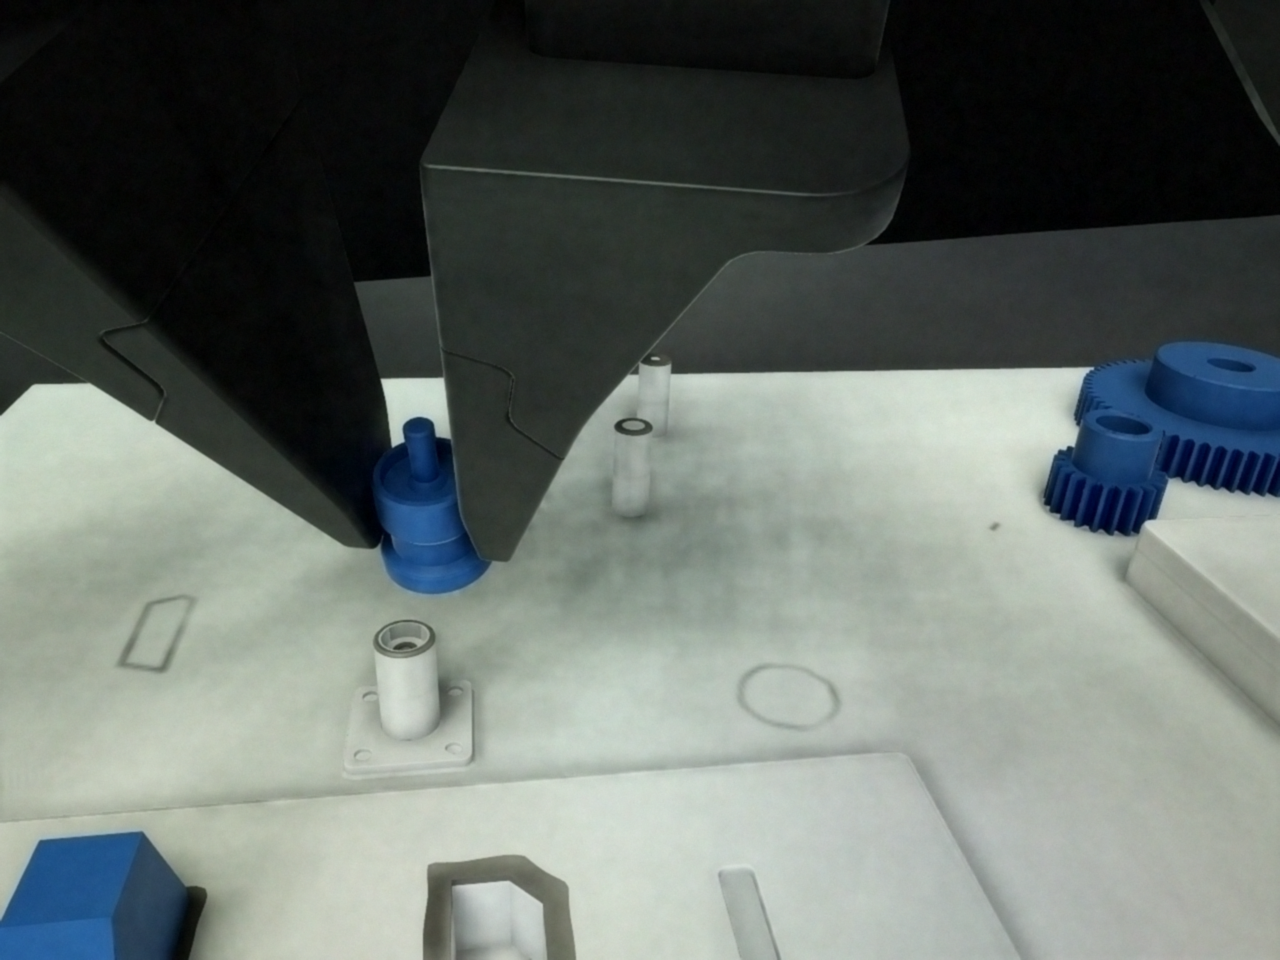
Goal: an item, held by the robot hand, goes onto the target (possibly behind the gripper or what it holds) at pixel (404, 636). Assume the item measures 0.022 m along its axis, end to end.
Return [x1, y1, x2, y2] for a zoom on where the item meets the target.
[270, 350, 640, 720]
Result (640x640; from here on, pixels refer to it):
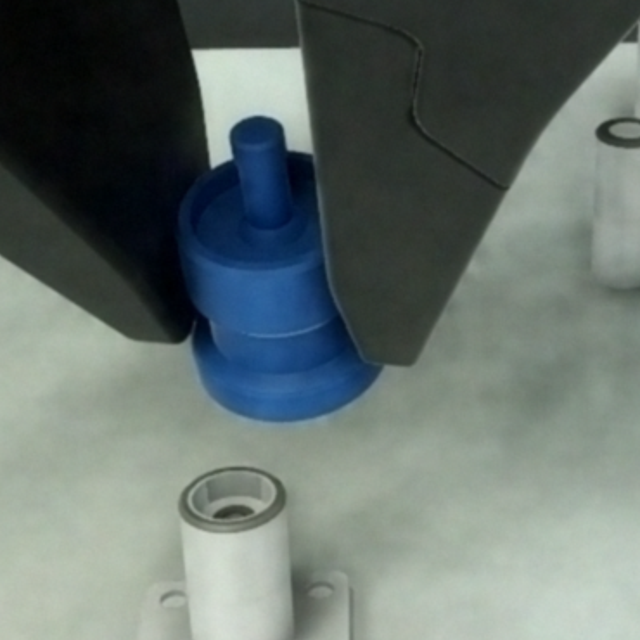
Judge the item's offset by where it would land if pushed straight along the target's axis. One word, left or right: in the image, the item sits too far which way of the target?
right
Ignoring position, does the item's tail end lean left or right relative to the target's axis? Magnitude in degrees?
left, 5°
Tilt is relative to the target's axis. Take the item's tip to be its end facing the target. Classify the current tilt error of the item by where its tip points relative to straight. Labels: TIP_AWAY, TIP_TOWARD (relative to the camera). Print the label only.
TIP_AWAY
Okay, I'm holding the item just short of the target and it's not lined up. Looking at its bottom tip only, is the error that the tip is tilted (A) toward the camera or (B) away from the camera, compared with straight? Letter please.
B
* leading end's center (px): [293, 353]
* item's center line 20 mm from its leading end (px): [260, 155]
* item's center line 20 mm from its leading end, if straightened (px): [279, 113]
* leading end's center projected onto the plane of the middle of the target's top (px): [302, 496]
